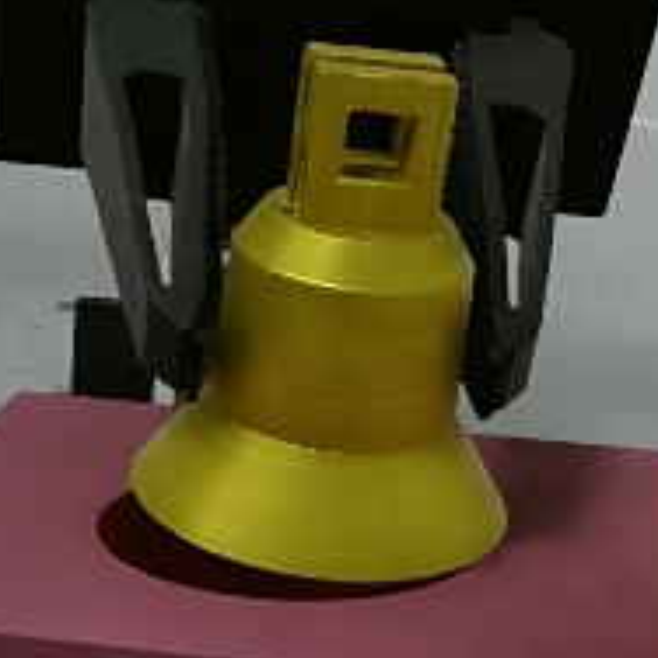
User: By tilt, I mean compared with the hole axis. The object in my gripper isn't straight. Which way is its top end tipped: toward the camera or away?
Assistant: Toward the camera.

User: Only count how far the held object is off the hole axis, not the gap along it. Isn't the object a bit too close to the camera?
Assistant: No

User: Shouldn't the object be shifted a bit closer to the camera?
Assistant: Yes

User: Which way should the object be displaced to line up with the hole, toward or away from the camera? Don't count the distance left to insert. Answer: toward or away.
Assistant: toward

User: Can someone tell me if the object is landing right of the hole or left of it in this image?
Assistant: It's landing right of it.

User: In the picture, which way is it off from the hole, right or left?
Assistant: right

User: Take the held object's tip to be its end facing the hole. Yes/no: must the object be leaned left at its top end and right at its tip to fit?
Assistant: yes
